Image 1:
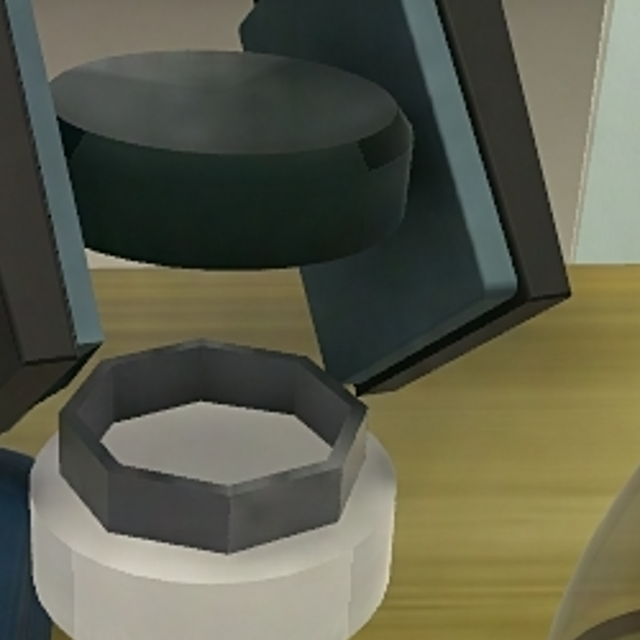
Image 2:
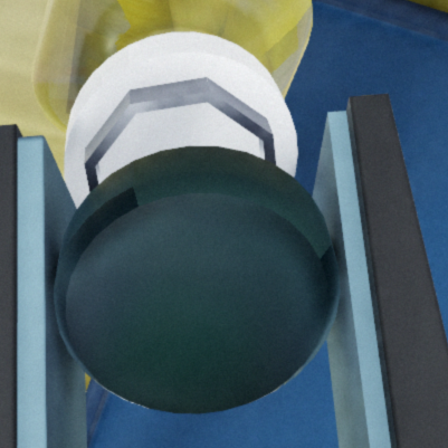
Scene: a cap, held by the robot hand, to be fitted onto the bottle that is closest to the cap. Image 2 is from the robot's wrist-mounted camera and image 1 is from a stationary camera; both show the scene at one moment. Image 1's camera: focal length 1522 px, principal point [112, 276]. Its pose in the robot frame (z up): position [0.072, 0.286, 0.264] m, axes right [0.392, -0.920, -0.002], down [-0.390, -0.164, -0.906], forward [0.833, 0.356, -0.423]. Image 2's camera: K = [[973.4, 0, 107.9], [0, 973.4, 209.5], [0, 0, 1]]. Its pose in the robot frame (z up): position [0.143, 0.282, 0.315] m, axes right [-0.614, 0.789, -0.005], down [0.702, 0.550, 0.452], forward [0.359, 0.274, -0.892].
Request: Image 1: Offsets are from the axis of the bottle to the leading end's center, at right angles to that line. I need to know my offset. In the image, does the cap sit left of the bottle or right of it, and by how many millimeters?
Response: Left of it, 0.7 mm
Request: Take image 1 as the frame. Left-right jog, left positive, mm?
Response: -0.7 mm
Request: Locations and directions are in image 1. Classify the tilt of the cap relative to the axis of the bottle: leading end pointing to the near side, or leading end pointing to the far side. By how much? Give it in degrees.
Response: Near side, 1°
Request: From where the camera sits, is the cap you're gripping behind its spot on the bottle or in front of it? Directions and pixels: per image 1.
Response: Behind
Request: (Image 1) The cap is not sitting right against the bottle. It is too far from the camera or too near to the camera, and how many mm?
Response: Too far from the camera, by 1.8 mm.
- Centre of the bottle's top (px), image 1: [213, 410]
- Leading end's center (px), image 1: [211, 200]
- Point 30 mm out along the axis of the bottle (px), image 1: [223, 79]
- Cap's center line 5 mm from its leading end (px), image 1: [216, 143]
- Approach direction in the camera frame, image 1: [0.00, 0.91, 0.42]
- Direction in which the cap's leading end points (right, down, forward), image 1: [-0.06, 0.91, 0.41]
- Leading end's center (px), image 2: [194, 268]
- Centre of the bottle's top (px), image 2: [183, 184]
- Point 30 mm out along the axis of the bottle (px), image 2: [201, 305]
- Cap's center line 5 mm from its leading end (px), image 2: [194, 291]
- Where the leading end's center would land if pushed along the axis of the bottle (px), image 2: [183, 197]
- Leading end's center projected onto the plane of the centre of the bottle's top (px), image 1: [205, 399]
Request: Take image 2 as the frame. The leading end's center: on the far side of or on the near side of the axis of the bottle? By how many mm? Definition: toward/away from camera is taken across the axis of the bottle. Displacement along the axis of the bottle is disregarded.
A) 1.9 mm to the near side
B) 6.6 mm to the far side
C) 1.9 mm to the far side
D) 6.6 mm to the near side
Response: C
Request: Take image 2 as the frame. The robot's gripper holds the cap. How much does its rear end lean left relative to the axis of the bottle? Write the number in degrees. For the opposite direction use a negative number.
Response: +3
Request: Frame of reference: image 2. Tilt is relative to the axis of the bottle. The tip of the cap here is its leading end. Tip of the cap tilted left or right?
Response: Right
